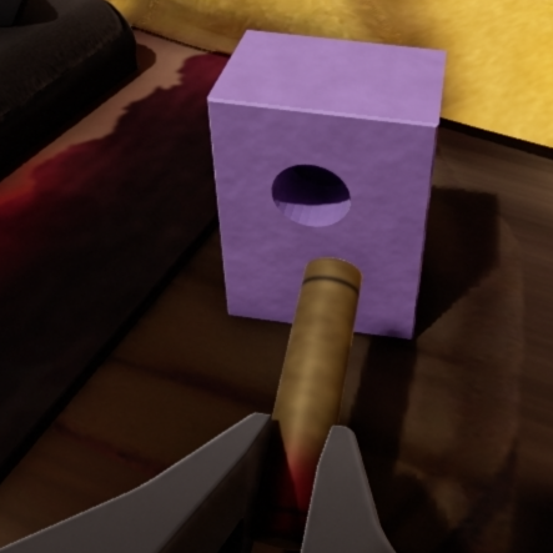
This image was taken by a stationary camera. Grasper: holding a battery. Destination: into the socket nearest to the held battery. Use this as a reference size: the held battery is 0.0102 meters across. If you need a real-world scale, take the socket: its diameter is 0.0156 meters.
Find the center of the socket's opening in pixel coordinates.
[310, 196]
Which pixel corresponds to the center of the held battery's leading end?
[335, 265]
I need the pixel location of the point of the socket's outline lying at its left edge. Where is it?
[271, 185]
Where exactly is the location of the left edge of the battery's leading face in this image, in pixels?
[307, 258]
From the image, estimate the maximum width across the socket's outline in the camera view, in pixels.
81
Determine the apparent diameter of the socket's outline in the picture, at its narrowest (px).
60
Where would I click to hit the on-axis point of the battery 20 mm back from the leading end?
[314, 374]
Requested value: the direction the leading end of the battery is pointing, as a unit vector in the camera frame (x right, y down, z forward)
[0.13, -0.76, 0.64]
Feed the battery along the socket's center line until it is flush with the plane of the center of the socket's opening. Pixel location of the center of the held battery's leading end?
[348, 208]
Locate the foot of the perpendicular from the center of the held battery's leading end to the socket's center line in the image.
[293, 252]
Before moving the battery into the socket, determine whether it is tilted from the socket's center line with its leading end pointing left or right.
left
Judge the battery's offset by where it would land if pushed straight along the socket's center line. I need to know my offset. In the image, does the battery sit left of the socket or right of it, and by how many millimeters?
Right of it, 7.7 mm
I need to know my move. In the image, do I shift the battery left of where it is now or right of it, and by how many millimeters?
Left of it, 7.7 mm
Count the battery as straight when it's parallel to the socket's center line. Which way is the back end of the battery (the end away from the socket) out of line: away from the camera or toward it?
Away from the camera
